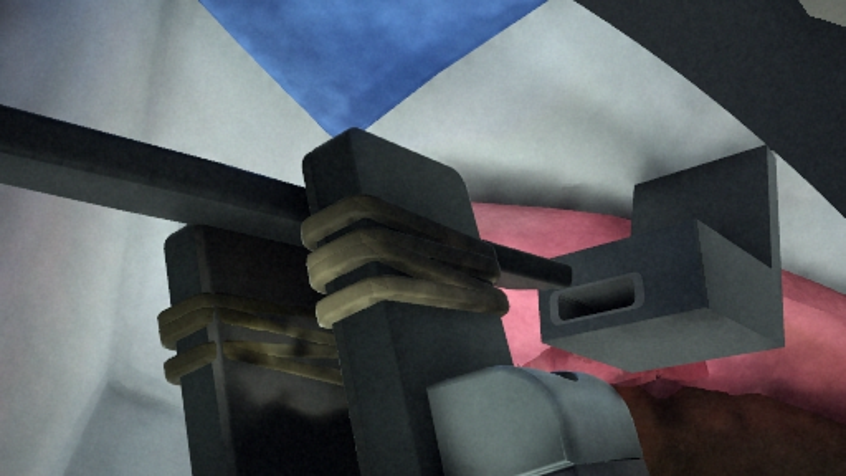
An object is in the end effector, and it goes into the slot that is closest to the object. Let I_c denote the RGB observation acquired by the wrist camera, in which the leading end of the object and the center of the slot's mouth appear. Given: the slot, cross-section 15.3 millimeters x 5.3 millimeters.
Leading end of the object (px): (545, 278)
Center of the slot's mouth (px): (595, 299)
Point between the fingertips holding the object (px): (310, 209)
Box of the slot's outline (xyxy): [557, 275, 636, 321]
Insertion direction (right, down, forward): [0.64, 0.26, 0.72]
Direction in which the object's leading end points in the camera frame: [0.61, 0.16, 0.77]
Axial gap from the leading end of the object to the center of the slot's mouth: 15.4 mm
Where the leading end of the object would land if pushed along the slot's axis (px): (592, 298)
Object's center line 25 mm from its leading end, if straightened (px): (452, 239)

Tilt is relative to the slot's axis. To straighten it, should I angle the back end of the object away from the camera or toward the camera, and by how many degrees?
Away from the camera, 4.8 degrees

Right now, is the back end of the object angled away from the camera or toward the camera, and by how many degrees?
Toward the camera, 4.8 degrees

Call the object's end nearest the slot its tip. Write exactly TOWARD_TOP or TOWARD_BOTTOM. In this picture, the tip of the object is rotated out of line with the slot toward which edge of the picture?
TOWARD_TOP

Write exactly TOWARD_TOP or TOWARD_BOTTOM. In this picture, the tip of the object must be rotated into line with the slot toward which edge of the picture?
TOWARD_BOTTOM

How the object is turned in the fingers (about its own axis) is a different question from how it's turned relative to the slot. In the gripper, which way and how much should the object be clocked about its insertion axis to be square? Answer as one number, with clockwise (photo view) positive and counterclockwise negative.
-19.6°

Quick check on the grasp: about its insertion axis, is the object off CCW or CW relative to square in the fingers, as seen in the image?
CW

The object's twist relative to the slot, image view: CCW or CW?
CW
